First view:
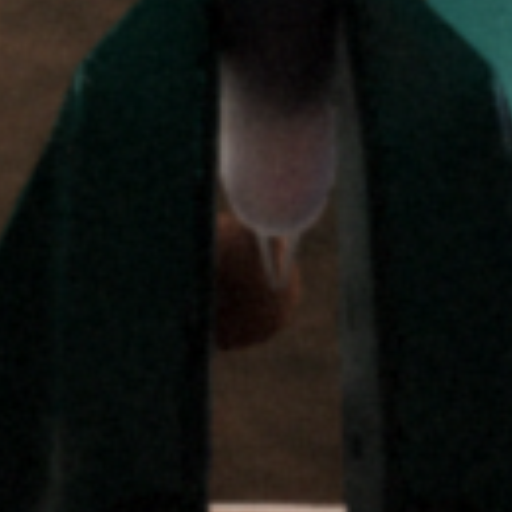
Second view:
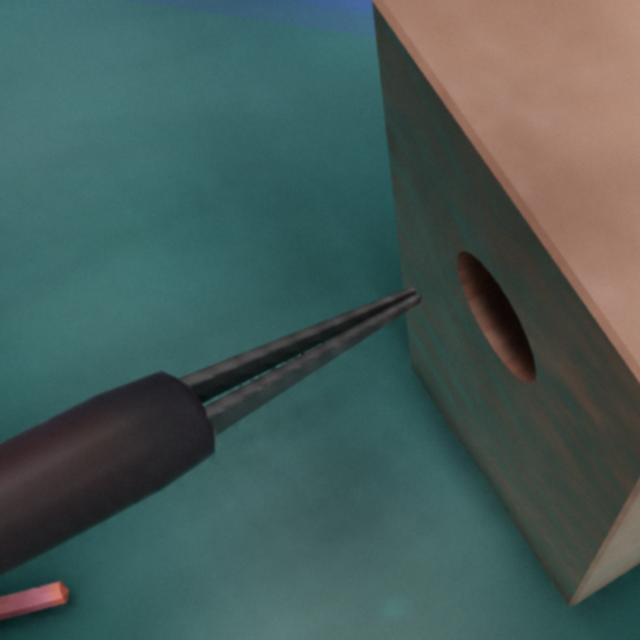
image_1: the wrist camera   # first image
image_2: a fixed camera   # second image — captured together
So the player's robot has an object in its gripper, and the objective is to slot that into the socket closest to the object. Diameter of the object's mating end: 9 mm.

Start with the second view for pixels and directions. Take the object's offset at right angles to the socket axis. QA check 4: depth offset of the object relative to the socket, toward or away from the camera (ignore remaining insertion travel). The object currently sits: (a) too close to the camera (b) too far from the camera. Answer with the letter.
a

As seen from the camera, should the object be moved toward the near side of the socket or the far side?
far

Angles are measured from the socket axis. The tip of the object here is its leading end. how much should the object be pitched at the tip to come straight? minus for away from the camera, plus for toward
+9°

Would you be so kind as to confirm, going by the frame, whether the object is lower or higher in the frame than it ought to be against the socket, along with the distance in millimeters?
Higher, 5 mm
